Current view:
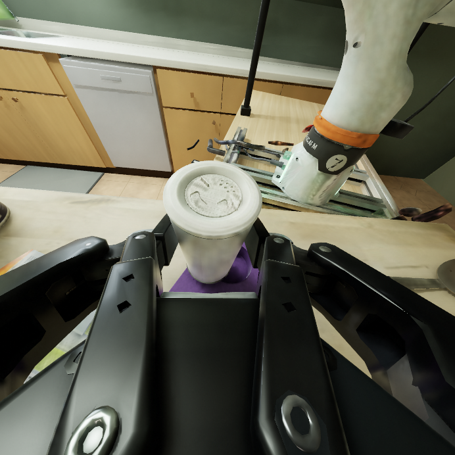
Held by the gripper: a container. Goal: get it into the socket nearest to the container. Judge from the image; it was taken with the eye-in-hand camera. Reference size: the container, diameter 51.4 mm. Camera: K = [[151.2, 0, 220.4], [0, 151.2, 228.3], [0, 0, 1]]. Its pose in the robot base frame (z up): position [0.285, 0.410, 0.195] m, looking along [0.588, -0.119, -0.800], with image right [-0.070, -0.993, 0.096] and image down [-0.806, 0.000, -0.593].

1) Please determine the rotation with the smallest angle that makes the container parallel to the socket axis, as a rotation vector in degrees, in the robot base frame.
[1, 7, 0]
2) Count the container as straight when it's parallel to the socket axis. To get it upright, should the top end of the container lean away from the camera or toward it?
away
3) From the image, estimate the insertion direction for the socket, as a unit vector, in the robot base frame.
[0.00, 0.00, -1.00]
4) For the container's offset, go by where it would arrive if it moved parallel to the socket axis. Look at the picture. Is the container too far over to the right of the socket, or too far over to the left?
left
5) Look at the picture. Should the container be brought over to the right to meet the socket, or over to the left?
right
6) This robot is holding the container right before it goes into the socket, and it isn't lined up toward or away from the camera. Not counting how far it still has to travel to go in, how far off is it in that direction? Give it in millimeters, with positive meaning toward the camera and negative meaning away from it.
+6.8 mm
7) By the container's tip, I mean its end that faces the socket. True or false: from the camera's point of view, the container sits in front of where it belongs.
True
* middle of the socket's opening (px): (230, 260)
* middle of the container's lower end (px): (209, 260)
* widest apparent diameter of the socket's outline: 45 px
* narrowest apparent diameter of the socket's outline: 41 px
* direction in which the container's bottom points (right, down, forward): [-0.09, 0.50, 0.86]
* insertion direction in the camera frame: [-0.10, 0.59, 0.80]
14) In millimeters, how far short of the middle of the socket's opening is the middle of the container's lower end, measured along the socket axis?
Hard to tell at this size: about 0 to 15 mm. A closer look would help.
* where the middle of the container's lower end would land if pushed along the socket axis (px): (209, 261)
